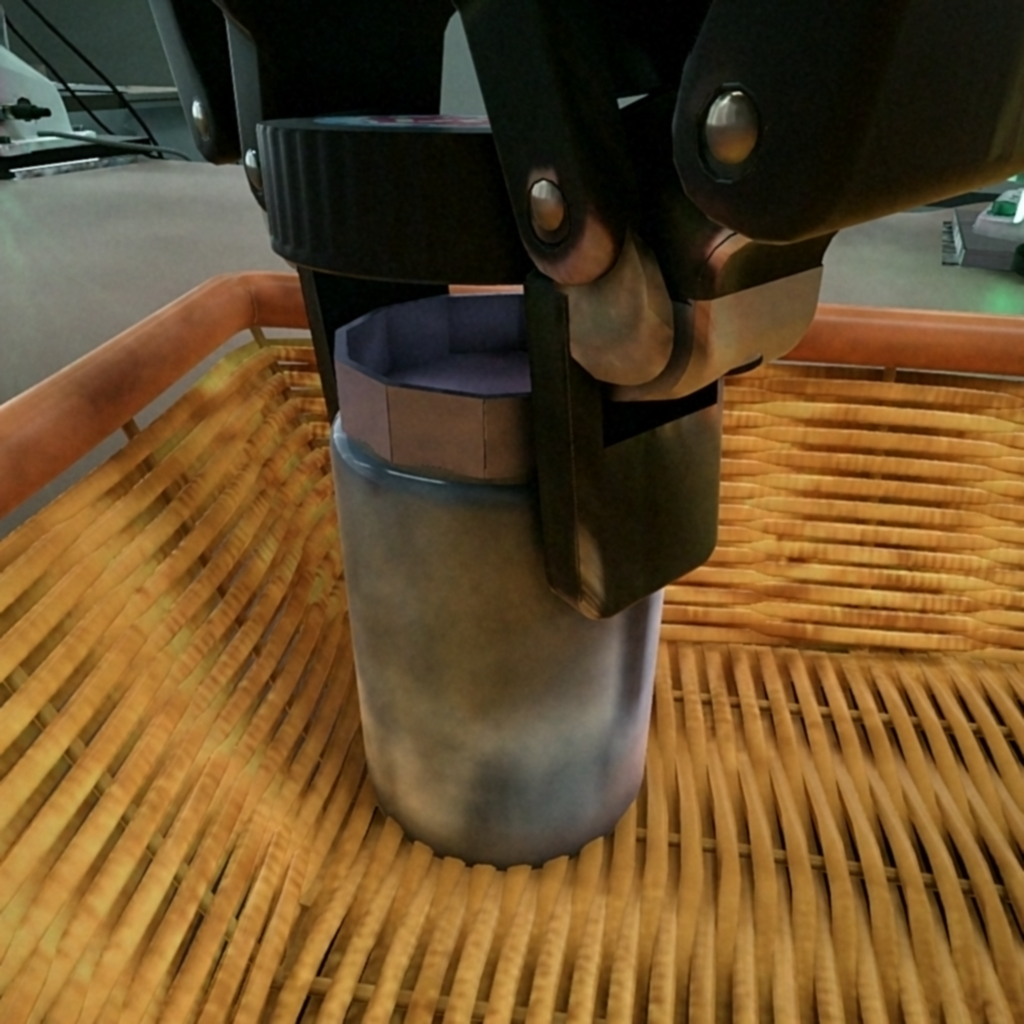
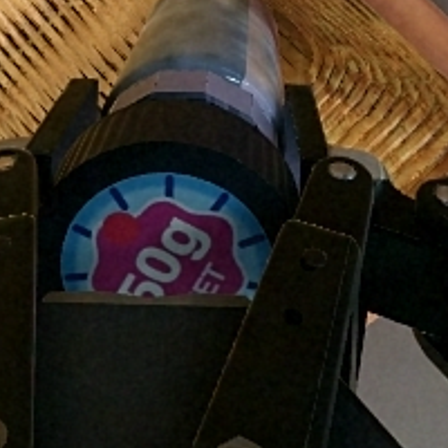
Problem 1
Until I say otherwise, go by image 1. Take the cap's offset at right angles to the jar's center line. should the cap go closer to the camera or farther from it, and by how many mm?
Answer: farther from the camera, 1 mm

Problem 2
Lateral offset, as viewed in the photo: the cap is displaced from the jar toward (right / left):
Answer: Left

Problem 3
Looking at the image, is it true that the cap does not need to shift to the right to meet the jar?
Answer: No

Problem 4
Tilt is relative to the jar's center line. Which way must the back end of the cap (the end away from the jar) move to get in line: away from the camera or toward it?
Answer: Toward it

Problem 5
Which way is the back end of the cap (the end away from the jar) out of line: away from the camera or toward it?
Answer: Away from the camera
